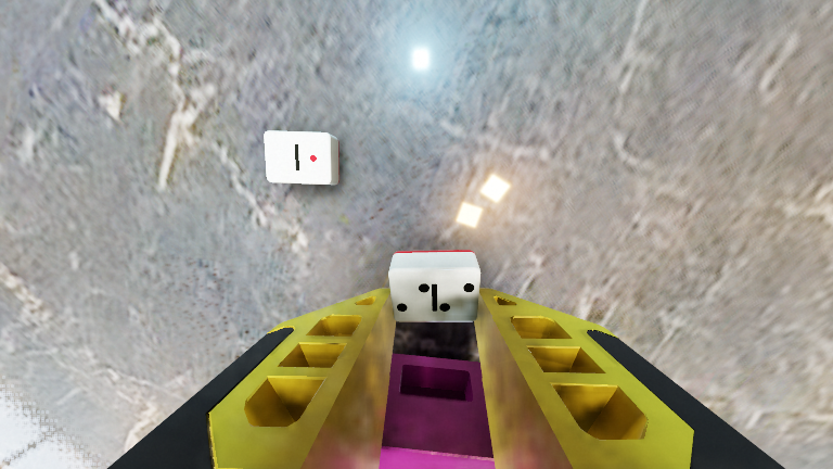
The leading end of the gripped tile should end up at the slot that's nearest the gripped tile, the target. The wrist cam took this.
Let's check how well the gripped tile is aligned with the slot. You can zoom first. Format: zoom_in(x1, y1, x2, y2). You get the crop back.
zoom_in(330, 209, 590, 469)
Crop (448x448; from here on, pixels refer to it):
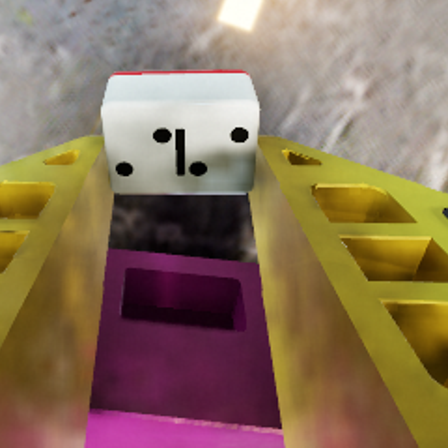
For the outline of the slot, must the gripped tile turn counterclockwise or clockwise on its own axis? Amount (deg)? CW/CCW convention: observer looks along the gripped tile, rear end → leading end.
0°
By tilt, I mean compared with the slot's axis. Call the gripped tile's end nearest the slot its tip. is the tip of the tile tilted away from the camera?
yes
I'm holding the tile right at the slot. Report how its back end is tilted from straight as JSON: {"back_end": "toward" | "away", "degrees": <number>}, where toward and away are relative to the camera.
{"back_end": "toward", "degrees": 4}
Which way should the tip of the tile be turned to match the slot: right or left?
Left
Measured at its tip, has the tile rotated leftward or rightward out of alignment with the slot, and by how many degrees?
Rightward, 7°
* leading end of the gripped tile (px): (180, 174)
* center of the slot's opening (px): (182, 297)
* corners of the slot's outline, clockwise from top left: (124, 267), (240, 278), (248, 332), (118, 318)
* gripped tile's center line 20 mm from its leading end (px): (179, 92)
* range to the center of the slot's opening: 12.6 cm
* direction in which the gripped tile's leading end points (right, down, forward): [0.05, 0.91, 0.42]
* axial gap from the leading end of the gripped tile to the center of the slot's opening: 36.3 mm
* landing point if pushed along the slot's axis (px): (165, 295)
